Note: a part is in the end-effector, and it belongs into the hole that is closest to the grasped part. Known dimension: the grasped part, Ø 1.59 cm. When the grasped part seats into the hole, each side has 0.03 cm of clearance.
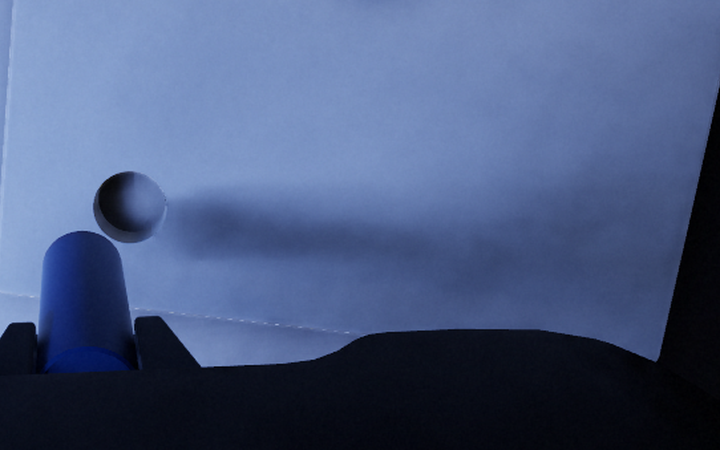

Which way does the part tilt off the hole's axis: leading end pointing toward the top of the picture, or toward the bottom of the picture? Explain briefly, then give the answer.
Leading end at [82, 267]
30 mm back along its center line: [85, 336]
If it were straight, that would be at [64, 308]
The difference has a component of 28.1 px toward the bottom of the picture
At about 5.8 px/mm, that's 28.1 / 5.8 = 4.8 mm
Its rear end leans asin(4.8 / 30) = 9° that way, so its leading end points toward the top of the picture
=> Up
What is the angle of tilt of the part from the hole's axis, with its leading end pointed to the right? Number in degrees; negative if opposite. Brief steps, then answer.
Leading end at [82, 267]
30 mm back along its center line: [85, 336]
If it were straight, that would be at [64, 308]
The difference has a component of 20.9 px to the right
At about 6.0 px/mm, that's 20.9 / 6.0 = 3.5 mm
Its rear end leans asin(3.5 / 30) = 7° that way, so its leading end points to the left
=> -7
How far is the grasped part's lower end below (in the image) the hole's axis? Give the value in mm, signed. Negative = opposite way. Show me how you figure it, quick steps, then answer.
Leading end at [82, 267], hole at [129, 207]
Gap along the axis ≈ 31.8 mm
Pushed straight in, it lands at [95, 236]
Its miss has a component of 29.8 px toward the bottom of the picture
Scale that way ≈ 4.2 px/mm
Offset = 29.8 / 4.2 = 7.1 mm
=> 7.1
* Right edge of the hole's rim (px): [166, 208]
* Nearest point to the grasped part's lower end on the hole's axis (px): [122, 233]
